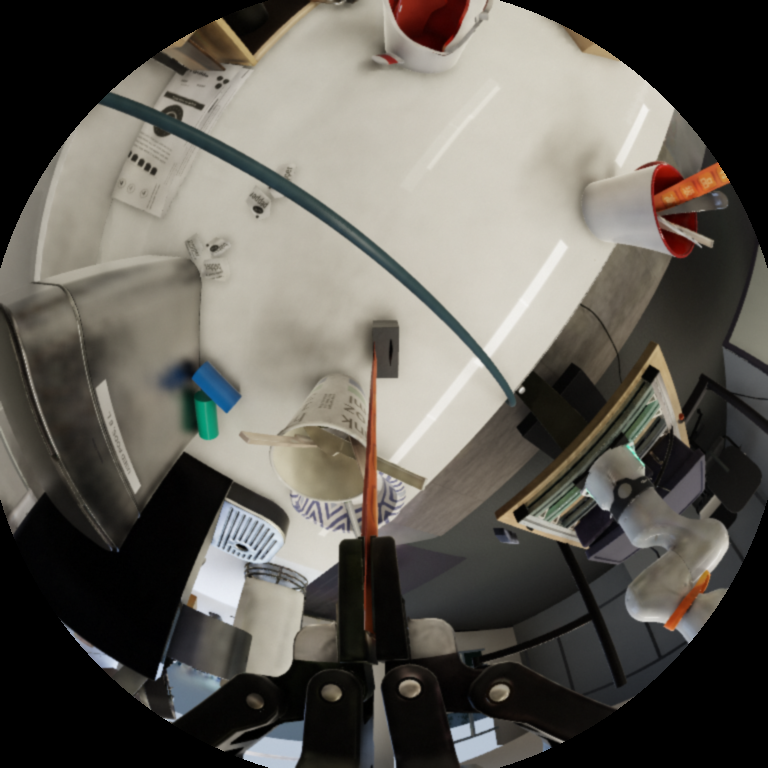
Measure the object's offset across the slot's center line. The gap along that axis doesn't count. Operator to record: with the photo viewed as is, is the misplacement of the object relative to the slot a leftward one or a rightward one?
Leftward
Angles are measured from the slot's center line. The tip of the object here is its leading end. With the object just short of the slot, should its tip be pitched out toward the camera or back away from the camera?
Out toward the camera
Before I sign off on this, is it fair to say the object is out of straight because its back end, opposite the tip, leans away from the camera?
No
